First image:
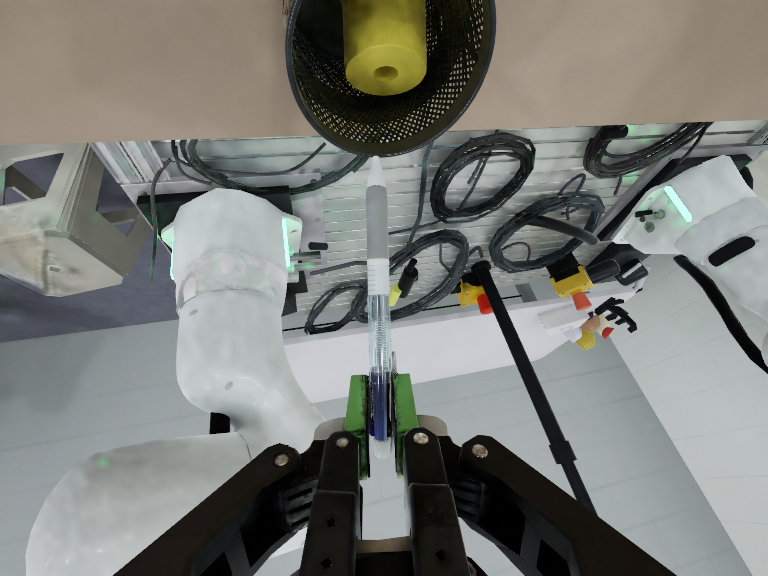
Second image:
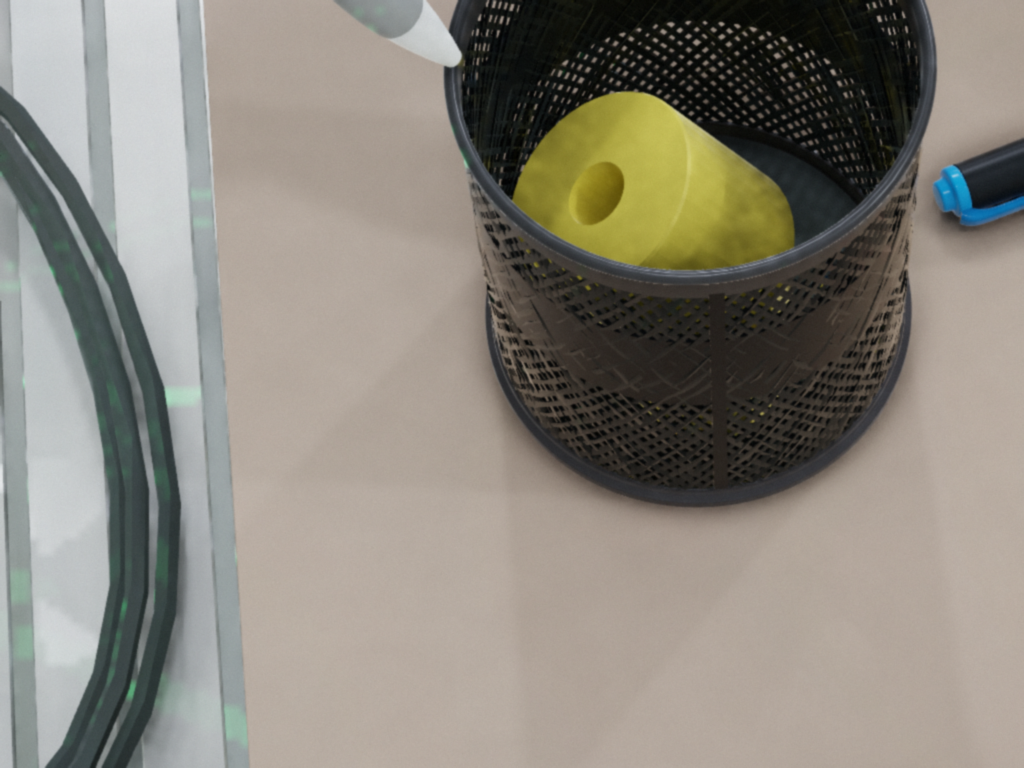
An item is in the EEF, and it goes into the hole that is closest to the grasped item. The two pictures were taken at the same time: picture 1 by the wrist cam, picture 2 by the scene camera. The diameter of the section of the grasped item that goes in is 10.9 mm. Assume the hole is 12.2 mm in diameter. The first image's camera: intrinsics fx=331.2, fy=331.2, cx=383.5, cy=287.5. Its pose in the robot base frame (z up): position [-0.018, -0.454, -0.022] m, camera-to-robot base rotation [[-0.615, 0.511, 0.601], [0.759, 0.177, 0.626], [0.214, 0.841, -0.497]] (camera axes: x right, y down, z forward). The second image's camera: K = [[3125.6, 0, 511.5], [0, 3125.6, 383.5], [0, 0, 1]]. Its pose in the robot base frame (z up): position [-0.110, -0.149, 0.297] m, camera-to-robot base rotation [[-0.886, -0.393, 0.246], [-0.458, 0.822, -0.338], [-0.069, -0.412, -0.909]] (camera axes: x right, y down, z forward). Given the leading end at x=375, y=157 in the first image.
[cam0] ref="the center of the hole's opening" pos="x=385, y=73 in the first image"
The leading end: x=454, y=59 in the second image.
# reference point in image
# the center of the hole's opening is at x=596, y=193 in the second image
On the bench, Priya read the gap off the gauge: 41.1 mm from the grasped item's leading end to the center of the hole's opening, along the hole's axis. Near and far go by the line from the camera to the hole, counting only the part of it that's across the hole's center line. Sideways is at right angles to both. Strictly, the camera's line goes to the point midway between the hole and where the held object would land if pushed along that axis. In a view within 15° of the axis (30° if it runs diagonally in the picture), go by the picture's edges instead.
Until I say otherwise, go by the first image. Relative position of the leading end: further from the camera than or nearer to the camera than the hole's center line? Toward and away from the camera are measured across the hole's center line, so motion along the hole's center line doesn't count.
nearer
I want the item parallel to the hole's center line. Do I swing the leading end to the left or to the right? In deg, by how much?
0°
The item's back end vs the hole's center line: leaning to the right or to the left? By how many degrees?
0°
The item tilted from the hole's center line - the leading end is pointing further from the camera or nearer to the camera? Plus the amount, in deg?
5° further
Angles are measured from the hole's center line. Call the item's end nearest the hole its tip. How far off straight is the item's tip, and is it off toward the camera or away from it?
5°, away from the camera
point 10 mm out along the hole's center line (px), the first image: x=386, y=94
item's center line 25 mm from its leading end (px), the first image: x=376, y=207
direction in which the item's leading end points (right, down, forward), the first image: [-0.02, -1.00, 0.04]
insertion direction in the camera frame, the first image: [-0.03, -1.00, -0.04]
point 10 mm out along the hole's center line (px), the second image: x=562, y=170
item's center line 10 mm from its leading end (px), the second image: x=419, y=30
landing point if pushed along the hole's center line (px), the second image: x=600, y=158
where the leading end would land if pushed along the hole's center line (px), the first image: x=372, y=70
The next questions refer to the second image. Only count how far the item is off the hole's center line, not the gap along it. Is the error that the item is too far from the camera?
Yes
